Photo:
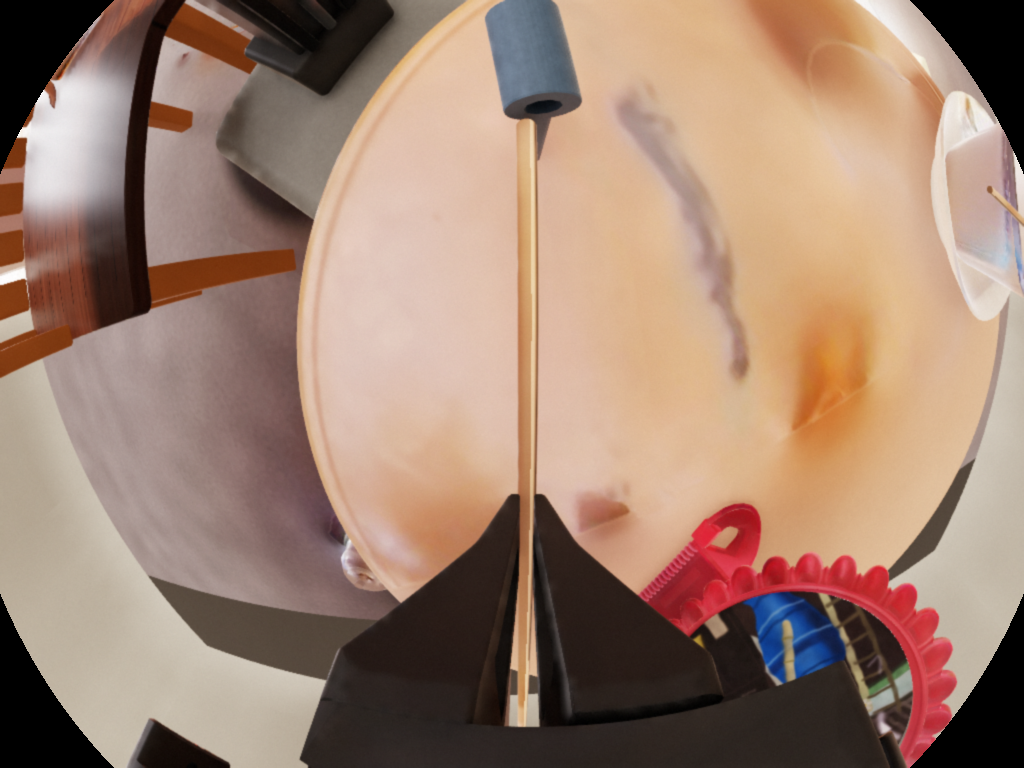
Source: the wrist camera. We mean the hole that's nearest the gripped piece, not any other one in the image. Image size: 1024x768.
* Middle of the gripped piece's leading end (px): (526, 122)
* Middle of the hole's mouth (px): (543, 107)
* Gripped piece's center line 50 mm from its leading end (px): (527, 292)
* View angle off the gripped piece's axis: 60.4 degrees
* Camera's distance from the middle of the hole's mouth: 11.1 cm
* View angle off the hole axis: 69.5 degrees
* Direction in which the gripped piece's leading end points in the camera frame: [0.00, -0.99, -0.17]
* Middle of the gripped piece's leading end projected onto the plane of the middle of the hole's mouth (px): (525, 116)
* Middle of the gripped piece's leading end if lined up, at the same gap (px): (544, 112)
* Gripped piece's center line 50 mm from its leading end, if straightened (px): (554, 290)
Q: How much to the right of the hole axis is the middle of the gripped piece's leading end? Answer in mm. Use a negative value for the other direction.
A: -5.3
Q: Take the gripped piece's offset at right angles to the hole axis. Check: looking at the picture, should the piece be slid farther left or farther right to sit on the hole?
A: Farther right
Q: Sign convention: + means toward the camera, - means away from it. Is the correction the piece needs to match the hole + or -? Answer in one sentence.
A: The correction is +.
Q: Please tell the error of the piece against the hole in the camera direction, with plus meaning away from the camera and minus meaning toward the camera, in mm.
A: +5.7 mm
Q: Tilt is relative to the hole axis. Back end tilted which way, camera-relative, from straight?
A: Toward the camera.
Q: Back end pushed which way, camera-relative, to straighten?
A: Away from the camera.
